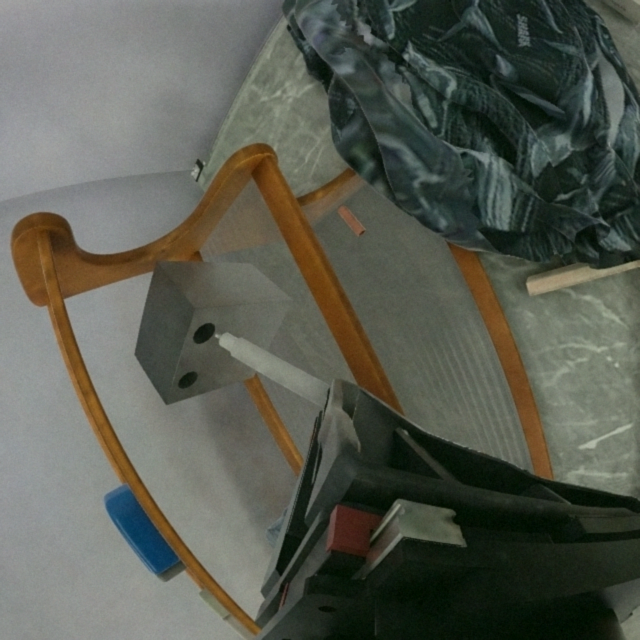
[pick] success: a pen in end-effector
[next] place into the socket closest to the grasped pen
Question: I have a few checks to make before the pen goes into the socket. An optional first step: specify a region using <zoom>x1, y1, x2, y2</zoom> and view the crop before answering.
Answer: <zoom>180, 280, 320, 420</zoom>
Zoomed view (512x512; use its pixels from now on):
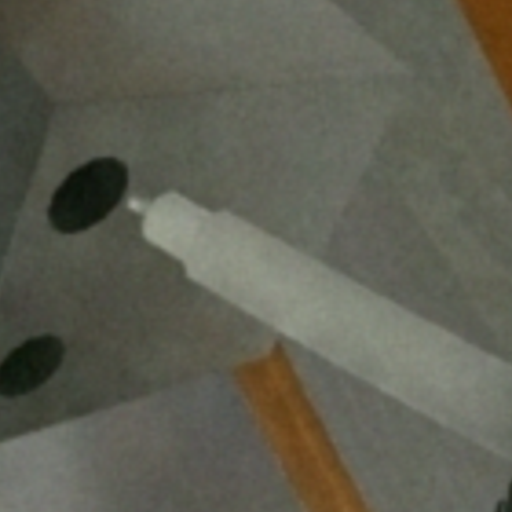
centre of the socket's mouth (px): (88, 196)
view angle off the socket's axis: 55 degrees
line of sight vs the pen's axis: 56 degrees
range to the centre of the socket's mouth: 16.8 cm
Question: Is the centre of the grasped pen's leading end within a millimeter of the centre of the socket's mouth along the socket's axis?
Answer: no
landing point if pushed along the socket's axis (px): (95, 157)
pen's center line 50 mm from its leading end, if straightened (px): (377, 464)
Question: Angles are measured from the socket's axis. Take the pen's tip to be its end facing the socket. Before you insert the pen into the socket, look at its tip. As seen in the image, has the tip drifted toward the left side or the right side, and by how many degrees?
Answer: The left side, 15 degrees
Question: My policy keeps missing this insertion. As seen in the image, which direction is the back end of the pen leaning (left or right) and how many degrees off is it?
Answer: Right, 15 degrees
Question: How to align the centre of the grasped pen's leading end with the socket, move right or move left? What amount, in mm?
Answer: left, 4.3 mm
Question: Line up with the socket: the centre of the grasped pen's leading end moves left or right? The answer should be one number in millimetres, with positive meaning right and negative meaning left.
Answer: -4.3
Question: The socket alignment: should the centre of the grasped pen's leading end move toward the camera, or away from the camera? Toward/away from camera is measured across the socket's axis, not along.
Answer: away
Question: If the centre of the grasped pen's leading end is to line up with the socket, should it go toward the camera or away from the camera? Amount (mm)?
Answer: away, 5.8 mm
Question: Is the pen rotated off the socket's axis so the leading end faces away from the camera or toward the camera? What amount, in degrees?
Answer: away, 2 degrees
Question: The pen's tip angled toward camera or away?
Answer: away
